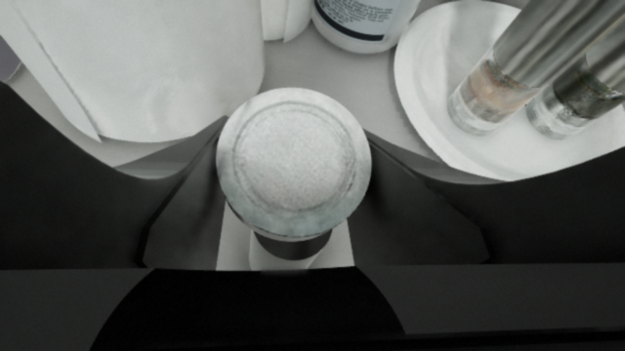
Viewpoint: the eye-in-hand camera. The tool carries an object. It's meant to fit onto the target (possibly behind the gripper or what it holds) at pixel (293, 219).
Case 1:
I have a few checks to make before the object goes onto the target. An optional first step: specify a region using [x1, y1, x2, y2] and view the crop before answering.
[110, 0, 460, 350]
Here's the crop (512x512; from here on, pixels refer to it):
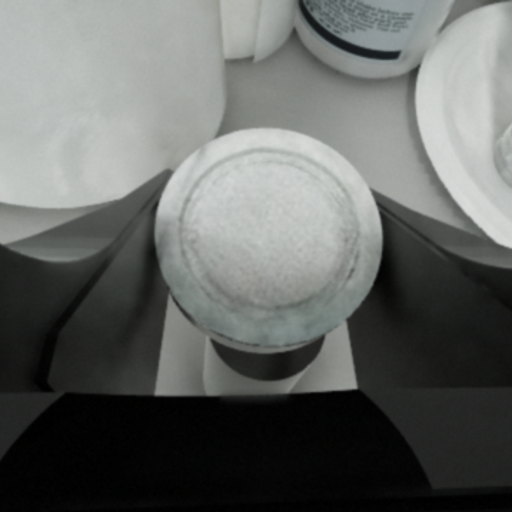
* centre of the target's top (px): (267, 321)
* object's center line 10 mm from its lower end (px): (270, 235)
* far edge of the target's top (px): (284, 269)
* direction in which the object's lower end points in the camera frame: [-0.14, 0.25, 0.96]
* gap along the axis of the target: 79.1 mm
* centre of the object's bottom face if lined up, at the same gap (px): (313, 205)
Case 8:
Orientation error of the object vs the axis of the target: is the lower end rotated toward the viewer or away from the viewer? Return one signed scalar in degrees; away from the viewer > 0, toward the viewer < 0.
10
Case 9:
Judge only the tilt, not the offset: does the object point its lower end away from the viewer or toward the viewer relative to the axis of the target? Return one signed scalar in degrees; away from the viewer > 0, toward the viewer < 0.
10
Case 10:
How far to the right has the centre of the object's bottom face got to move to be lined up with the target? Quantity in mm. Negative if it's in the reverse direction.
6.2
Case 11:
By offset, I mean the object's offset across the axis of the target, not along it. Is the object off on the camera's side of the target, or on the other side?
the camera's side
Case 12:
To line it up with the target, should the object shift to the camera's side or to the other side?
the other side
